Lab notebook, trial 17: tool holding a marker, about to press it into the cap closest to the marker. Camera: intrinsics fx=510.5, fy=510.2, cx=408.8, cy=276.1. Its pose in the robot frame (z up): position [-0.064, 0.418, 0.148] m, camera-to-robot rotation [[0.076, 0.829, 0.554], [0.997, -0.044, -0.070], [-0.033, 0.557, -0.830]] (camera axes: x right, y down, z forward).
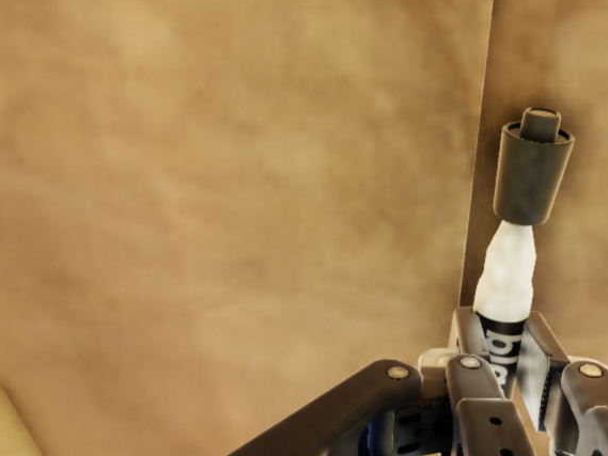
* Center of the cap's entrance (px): (520,212)
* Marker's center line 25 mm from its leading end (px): (503,298)
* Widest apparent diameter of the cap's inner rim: 53 px
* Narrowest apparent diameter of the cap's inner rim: 23 px
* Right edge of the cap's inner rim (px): (547,217)
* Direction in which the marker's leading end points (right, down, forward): [0.08, -0.90, -0.44]
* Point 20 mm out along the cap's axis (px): (506,271)
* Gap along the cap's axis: 4.2 mm
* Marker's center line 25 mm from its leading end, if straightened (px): (501,291)
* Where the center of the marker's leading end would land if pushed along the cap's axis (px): (520,208)
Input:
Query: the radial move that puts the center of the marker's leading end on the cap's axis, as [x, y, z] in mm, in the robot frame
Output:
[0.0, -0.3, 2.3]
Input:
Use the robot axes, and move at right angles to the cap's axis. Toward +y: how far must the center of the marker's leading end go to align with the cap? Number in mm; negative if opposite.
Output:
-0.3
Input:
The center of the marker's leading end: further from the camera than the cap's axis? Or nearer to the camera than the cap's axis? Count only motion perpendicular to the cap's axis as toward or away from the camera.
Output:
Further
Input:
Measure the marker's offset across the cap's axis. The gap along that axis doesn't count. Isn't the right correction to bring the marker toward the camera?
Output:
Yes
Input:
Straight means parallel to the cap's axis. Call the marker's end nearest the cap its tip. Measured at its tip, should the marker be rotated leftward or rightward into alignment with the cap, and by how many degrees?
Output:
Rightward, 2°
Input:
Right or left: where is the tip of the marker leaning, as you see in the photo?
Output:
left
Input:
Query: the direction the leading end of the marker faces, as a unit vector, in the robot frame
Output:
[-0.98, 0.15, -0.14]
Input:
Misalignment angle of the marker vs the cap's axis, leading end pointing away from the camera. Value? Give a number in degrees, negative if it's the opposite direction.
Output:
8
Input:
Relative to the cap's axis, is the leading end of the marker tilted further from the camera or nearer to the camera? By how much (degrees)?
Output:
8° further
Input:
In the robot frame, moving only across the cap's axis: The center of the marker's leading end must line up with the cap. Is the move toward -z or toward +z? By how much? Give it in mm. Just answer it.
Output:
2.3 mm +z
